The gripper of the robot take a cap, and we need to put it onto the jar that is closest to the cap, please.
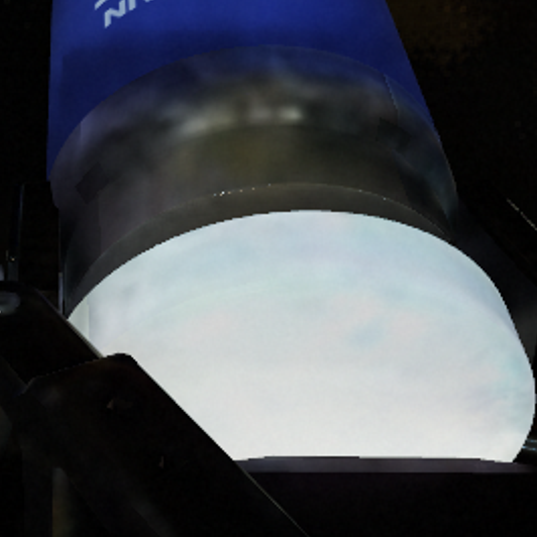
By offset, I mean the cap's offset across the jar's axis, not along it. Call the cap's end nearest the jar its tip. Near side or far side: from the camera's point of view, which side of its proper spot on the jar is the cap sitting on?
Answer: Far side
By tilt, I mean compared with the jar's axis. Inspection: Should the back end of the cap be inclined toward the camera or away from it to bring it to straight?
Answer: The back end should be inclined 3° away from the camera.
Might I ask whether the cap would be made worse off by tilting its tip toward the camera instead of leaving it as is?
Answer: No
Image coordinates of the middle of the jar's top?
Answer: (264, 328)
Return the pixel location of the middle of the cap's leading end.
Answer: (274, 375)
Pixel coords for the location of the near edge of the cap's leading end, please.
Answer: (243, 214)
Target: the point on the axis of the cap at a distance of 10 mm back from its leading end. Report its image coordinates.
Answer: (287, 435)
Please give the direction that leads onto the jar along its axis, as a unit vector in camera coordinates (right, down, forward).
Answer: [0.00, -0.66, 0.75]
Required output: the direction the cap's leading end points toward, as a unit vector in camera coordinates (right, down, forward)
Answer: [0.00, -0.61, 0.79]
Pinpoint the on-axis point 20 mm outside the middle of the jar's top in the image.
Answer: (289, 452)
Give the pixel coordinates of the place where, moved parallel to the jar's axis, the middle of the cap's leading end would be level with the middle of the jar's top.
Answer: (269, 346)
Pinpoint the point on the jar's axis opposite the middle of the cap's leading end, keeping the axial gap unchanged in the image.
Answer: (270, 357)
